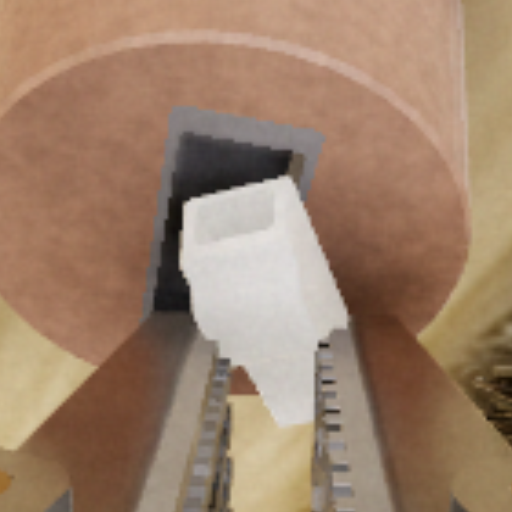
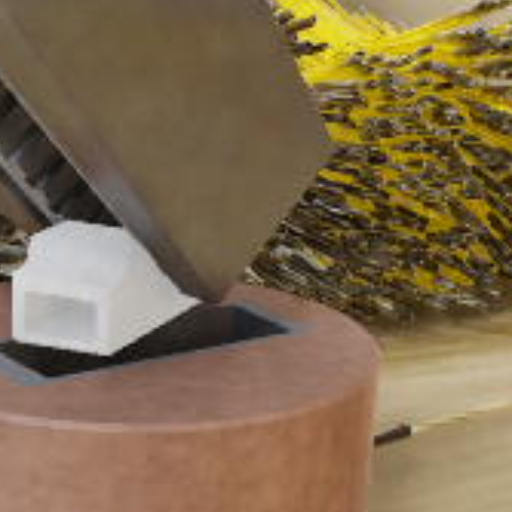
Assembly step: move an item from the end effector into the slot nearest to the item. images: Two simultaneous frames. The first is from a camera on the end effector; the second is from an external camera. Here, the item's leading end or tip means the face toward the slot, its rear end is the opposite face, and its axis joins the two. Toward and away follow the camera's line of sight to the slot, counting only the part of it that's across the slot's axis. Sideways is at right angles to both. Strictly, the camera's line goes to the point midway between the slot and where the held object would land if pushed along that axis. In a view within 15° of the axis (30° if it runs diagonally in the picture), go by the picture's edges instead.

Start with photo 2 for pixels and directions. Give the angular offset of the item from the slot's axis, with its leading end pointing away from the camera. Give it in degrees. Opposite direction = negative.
0
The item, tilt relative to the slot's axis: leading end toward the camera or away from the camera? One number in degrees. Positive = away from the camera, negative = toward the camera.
0
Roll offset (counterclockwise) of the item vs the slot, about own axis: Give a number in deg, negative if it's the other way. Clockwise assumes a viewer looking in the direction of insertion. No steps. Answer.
30
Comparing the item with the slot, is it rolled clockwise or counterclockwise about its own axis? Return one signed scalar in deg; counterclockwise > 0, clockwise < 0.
30
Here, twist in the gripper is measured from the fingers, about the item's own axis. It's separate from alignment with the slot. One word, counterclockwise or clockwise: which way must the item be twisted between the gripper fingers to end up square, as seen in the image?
clockwise
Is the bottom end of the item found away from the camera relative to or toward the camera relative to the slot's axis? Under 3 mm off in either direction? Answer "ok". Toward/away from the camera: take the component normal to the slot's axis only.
away
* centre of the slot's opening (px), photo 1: (218, 256)
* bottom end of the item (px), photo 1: (284, 286)
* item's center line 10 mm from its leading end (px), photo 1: (282, 374)
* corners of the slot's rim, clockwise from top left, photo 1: (180, 131), (307, 154), (248, 351), (147, 336)
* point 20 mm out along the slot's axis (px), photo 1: (208, 442)
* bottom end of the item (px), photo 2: (130, 311)
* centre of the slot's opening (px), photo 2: (150, 337)
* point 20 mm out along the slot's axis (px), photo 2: (157, 151)
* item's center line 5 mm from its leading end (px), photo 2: (131, 267)
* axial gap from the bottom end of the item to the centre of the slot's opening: 0.6 mm
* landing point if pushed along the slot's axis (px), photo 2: (130, 316)
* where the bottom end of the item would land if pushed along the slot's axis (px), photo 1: (284, 281)
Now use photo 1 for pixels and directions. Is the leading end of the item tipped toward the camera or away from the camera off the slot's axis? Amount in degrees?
away, 1°
